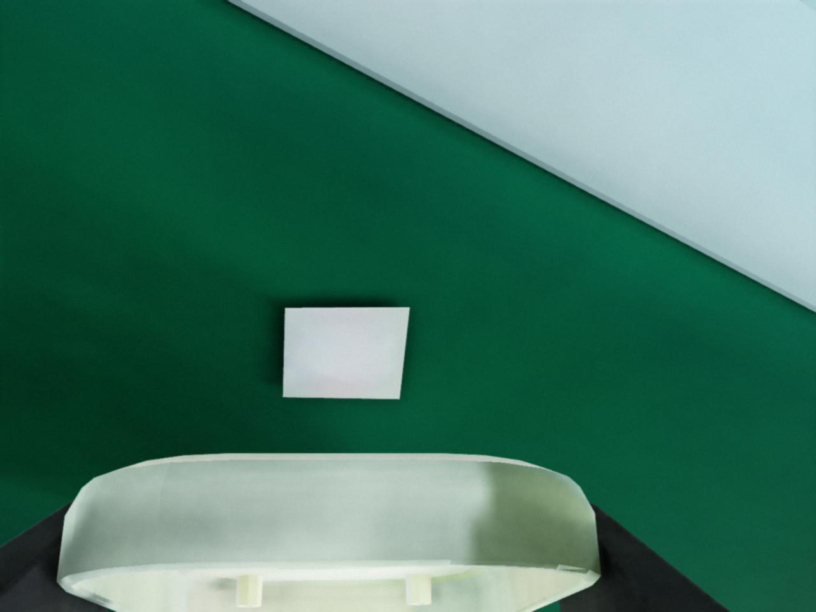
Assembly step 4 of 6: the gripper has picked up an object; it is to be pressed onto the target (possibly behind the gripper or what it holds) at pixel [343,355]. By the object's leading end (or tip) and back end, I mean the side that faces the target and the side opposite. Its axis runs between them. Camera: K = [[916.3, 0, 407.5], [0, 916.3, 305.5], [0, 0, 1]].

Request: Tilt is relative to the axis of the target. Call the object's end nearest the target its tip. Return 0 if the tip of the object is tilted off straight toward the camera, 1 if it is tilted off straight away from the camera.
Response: 0

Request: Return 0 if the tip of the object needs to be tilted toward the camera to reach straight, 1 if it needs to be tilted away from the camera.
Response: 1

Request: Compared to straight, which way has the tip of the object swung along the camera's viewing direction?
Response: Toward the camera

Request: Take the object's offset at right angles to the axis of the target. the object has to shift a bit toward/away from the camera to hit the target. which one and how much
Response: away, 7.3 mm
